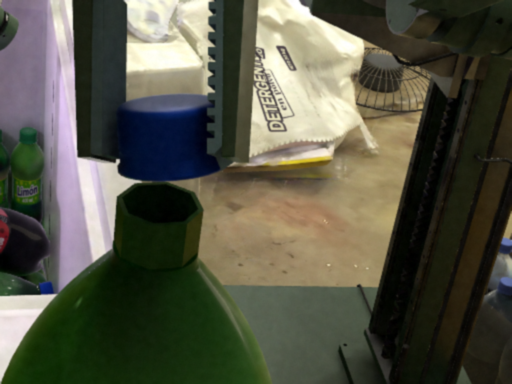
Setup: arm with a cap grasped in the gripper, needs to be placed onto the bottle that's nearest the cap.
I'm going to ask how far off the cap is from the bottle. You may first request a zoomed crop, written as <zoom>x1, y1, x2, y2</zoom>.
<zoom>30, 50, 240, 260</zoom>
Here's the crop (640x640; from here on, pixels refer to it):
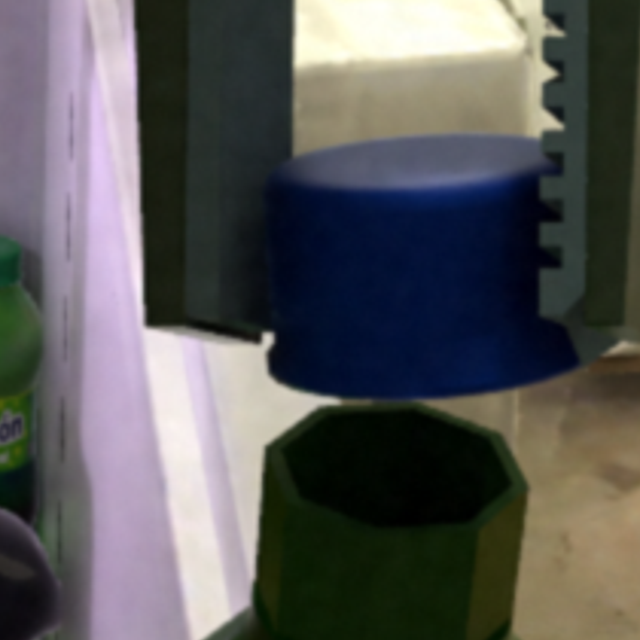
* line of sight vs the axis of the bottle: 59 degrees
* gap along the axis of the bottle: 12 mm
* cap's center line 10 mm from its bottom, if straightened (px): [447, 259]
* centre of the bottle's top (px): [396, 466]
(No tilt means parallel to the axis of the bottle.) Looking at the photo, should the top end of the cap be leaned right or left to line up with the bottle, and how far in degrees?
Right, 10°
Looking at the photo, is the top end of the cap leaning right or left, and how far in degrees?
Left, 10°
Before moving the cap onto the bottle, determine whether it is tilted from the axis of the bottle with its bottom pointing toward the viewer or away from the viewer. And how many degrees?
toward, 14 degrees
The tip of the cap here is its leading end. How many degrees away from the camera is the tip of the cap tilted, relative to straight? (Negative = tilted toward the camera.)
-14°
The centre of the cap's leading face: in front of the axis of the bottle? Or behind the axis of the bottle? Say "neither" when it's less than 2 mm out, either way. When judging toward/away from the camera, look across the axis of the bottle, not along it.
neither
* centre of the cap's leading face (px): [436, 354]
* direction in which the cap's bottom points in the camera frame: [0.05, 0.96, 0.28]
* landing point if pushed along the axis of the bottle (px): [424, 465]
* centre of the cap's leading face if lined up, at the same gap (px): [408, 354]
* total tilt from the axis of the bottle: 18 degrees
